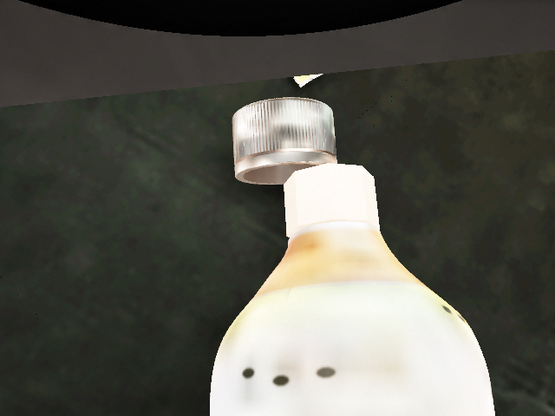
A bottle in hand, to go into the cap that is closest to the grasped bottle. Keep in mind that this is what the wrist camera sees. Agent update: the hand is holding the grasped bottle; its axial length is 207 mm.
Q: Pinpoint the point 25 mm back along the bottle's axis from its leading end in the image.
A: [335, 267]
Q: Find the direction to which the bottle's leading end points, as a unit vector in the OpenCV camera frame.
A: [-0.05, -0.95, 0.31]
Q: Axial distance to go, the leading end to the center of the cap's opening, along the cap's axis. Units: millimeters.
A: 4.9 mm
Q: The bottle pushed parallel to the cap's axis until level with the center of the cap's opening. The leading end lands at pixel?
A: [327, 163]
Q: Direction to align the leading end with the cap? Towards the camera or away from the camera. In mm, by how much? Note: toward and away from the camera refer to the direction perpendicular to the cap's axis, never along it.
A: 10.0 mm away
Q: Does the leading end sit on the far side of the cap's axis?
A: no
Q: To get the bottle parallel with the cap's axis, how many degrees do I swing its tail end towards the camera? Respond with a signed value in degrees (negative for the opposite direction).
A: -10
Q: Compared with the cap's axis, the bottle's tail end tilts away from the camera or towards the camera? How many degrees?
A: 10° towards
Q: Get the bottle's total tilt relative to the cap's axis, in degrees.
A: 10
